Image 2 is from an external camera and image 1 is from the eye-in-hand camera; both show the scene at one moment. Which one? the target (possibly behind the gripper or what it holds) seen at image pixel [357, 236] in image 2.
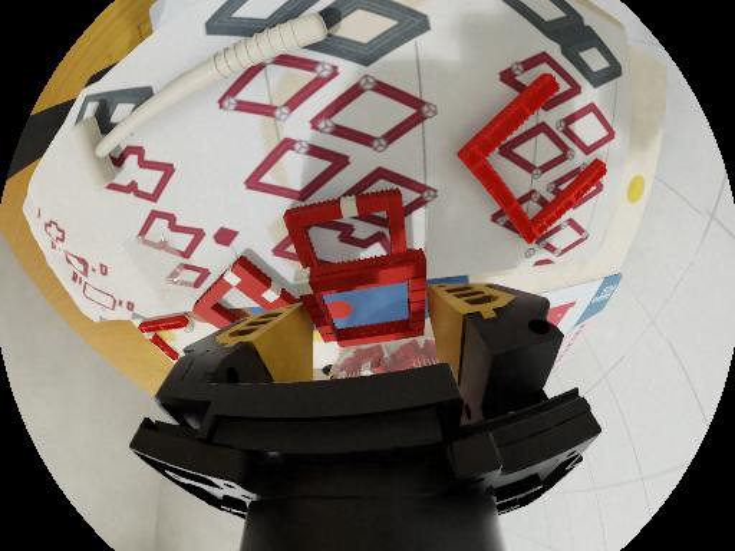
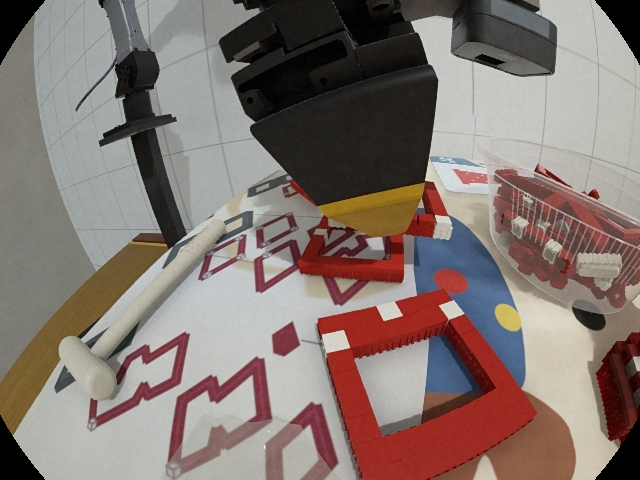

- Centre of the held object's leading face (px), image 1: (367, 301)
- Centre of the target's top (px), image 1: (351, 252)
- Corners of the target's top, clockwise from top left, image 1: (281, 217), (401, 194), (410, 281), (314, 296)
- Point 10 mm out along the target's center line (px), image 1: (351, 264)
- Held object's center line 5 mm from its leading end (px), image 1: (367, 309)
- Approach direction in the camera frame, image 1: [-0.05, -0.66, 0.75]
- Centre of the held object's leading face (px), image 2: (389, 206)
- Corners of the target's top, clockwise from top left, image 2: (323, 213), (402, 217), (404, 270), (297, 262)
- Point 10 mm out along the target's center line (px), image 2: (356, 221)
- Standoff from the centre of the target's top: 18 mm
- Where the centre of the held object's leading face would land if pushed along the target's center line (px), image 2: (388, 234)
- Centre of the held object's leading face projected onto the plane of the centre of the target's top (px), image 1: (365, 277)

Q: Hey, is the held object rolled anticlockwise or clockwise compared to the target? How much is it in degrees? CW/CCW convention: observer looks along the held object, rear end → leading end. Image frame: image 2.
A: Clockwise, 1°

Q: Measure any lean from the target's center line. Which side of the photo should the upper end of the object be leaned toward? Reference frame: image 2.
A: The left.

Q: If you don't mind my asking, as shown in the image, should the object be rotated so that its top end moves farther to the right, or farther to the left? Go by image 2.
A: Its top end should move 3° farther to the left.

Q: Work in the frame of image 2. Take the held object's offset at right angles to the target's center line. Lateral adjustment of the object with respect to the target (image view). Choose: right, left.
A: Left

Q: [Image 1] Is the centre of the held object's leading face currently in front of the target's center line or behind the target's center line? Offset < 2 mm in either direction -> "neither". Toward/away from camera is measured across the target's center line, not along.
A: Behind

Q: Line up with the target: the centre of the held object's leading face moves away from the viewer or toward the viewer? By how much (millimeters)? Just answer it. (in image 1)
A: Toward, 17 mm
